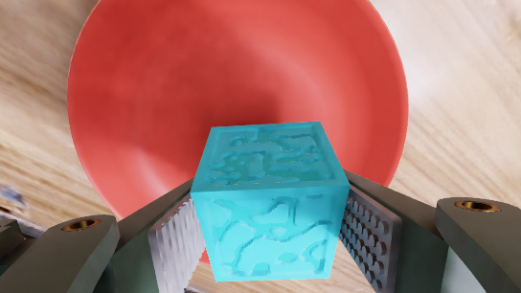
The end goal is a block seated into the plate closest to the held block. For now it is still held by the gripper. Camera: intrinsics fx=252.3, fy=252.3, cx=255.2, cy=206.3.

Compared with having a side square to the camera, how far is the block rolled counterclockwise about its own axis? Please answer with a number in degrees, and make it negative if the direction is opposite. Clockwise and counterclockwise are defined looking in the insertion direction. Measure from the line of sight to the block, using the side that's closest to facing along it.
-1

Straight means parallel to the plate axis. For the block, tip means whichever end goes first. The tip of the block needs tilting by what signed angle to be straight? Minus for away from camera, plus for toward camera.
-4°

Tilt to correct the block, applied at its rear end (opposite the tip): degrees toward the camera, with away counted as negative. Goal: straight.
4°

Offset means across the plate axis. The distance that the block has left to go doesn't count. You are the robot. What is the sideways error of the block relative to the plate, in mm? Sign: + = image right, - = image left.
+14.0 mm

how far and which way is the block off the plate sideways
14.0 mm right

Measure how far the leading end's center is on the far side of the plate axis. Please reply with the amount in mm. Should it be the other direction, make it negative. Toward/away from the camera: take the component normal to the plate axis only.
0.5
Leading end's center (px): [267, 170]
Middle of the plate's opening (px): [240, 165]
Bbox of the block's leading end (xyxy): [211, 121, 319, 208]
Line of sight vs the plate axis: 28°
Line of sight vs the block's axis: 33°
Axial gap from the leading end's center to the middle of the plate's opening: 4.3 mm
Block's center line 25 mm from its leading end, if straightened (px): [269, 197]
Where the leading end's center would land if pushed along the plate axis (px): [266, 166]
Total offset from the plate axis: 14.0 mm
